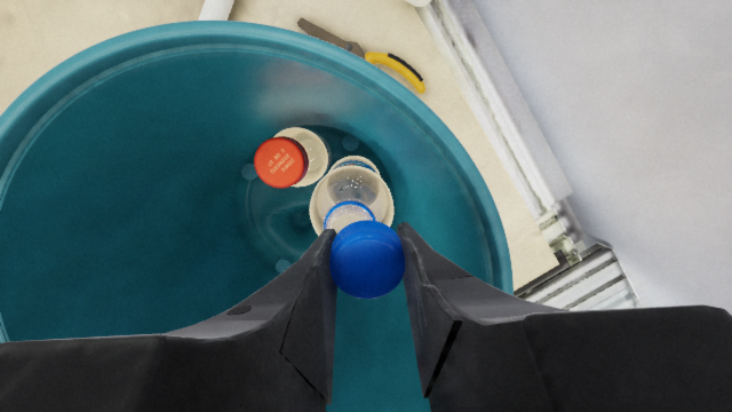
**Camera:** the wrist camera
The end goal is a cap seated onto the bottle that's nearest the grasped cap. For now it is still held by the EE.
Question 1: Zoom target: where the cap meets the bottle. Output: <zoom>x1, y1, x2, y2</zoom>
<zoom>290, 160, 420, 290</zoom>
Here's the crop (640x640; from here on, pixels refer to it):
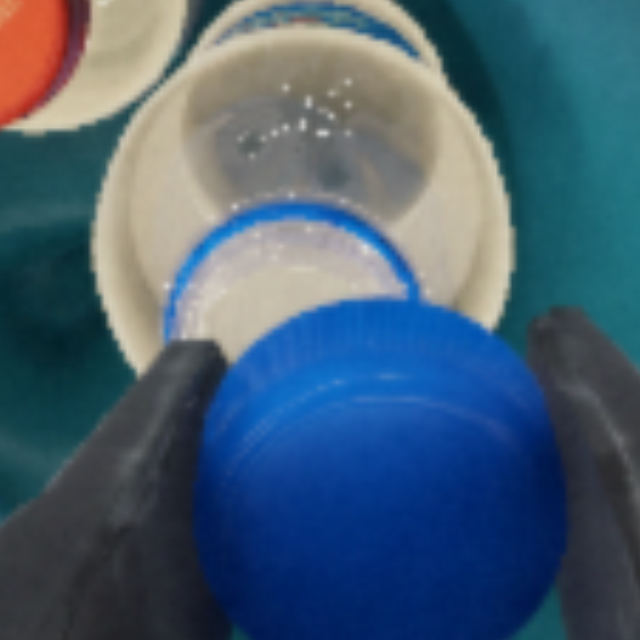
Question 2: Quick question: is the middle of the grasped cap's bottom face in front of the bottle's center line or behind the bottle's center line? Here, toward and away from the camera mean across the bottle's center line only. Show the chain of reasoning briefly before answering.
Leading end at [378, 459], bottle at [292, 363]
Gap along the axis ≈ 35.8 mm
Pushed straight on, it lands at [369, 345]
Its miss has a component of 19.3 px toward the viewer
Scale that way ≈ 8.88 px/mm
Offset = 19.3 / 8.88 = 2.2 mm
Answer: In front
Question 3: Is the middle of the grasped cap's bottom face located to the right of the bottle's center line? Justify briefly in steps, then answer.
Leading end at [378, 459], bottle at [292, 363]
Gap along the axis ≈ 35.8 mm
Pushed straight on, it lands at [369, 345]
Its miss has a component of 76.8 px to the right
Scale that way ≈ 9.22 px/mm
Offset = 76.8 / 9.22 = 8.3 mm
Answer: Yes
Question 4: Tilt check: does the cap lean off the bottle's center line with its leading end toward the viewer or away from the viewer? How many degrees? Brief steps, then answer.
Leading end at [378, 459]
10 mm back along its center line: [381, 519]
If it were straight, that would be at [382, 502]
The difference has a component of 16.7 px away from the viewer
At about 11.83 px/mm, that's 16.7 / 11.83 = 1.4 mm
Its back end leans asin(1.4 / 10) = 8° that way, so its leading end points toward the viewer
Answer: 8° toward
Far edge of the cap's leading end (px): [375, 611]
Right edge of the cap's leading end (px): [555, 460]
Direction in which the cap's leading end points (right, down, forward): [-0.02, -0.34, 0.94]
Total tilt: 8°
